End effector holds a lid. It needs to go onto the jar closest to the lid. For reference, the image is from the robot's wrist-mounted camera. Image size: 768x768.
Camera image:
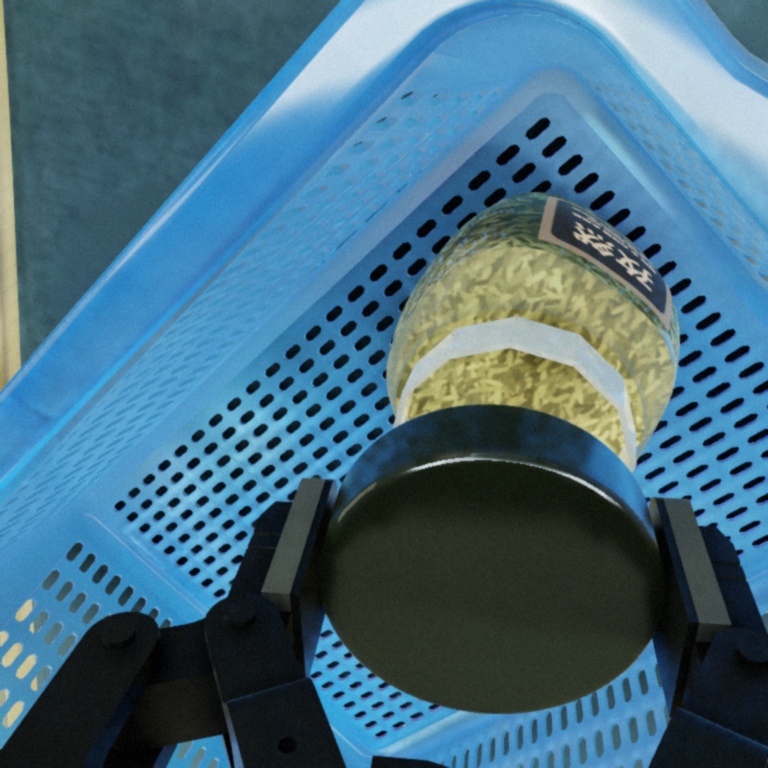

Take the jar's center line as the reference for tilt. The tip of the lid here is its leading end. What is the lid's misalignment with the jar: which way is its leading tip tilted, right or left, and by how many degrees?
Left, 7 degrees

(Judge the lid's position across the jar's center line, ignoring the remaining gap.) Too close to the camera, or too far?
Too far.

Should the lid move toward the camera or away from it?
toward

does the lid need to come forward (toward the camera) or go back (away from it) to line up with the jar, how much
forward, 0.6 mm
